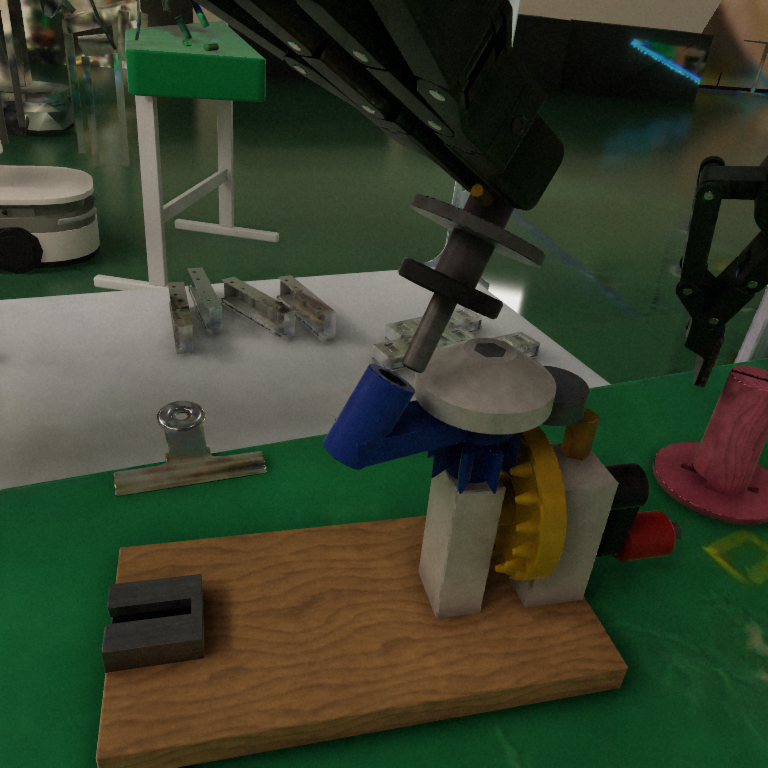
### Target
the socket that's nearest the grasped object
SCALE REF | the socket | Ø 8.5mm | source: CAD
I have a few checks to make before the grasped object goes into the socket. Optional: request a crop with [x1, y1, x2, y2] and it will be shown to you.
[330, 280, 490, 440]
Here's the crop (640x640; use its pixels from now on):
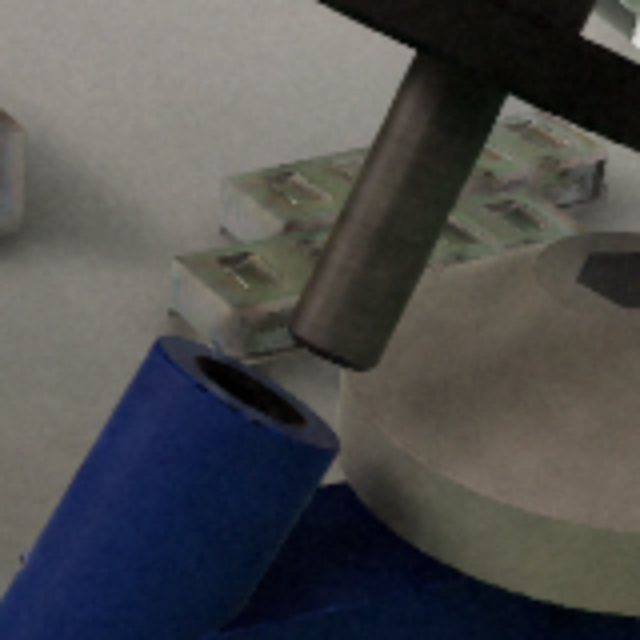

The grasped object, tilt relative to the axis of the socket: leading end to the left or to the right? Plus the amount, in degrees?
5° right

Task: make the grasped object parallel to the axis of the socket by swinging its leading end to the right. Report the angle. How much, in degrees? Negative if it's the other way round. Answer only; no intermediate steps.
-5

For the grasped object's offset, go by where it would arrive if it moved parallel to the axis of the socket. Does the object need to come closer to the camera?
Yes.
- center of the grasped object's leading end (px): (327, 354)
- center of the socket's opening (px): (250, 392)
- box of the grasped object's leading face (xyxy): [282, 332, 372, 377]
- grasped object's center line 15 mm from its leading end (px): (409, 183)
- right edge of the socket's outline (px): (298, 421)
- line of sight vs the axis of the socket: 77°
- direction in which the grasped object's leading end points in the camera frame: [-0.42, 0.89, 0.18]
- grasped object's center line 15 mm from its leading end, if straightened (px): (422, 191)
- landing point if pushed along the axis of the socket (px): (295, 408)
